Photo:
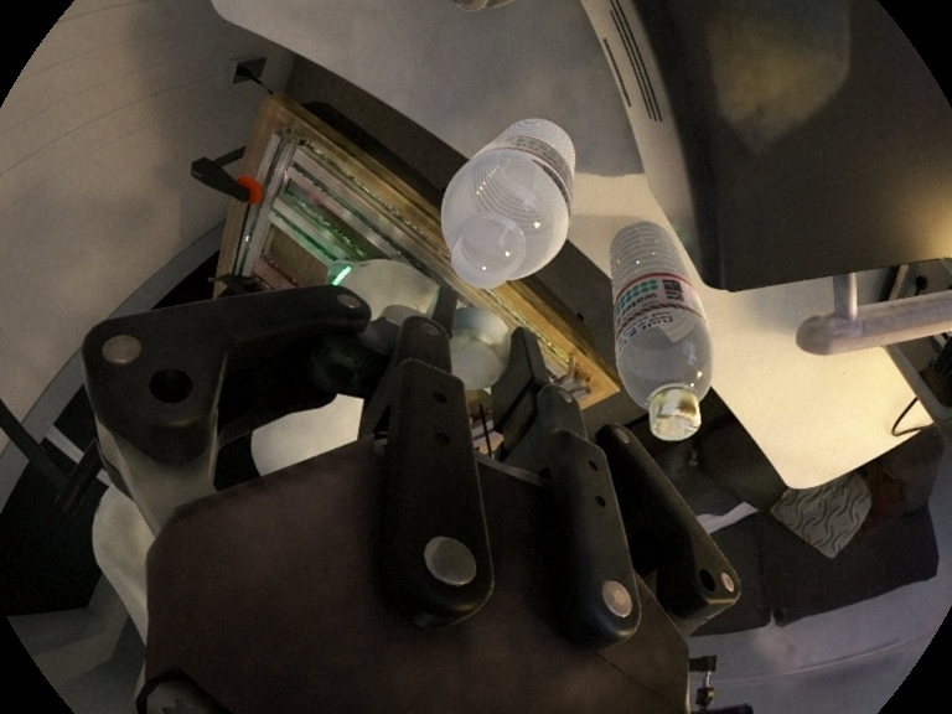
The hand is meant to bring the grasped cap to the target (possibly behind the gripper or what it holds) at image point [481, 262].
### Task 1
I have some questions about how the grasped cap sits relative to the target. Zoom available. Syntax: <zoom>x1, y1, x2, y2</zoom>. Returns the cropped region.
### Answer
<zoom>360, 190, 590, 420</zoom>
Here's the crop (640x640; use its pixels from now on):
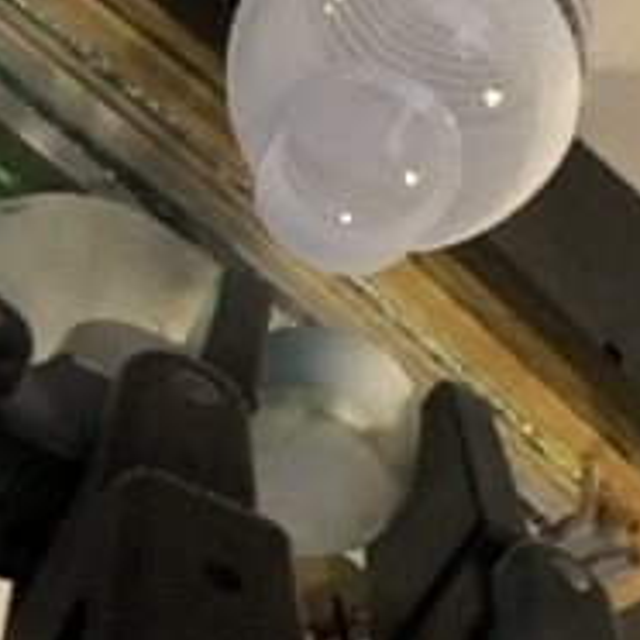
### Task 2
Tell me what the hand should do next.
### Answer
Swing the grasped cap's rear end 4 degrees left and 5 degrees away from the camera, pivoting on its leading end. Move the grasped cap 8 mm left and 16 mm towards the camera. Then guide it straight on.
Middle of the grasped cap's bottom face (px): (315, 412)
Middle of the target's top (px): (338, 202)
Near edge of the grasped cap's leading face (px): (351, 333)
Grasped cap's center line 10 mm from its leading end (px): (303, 463)
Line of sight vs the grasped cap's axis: 40 degrees
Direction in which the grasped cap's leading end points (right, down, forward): [0.15, -0.66, 0.74]
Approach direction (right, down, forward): [0.25, -0.68, 0.69]
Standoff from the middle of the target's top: 23 mm
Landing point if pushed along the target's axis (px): (356, 308)
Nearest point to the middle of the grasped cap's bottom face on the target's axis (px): (291, 298)
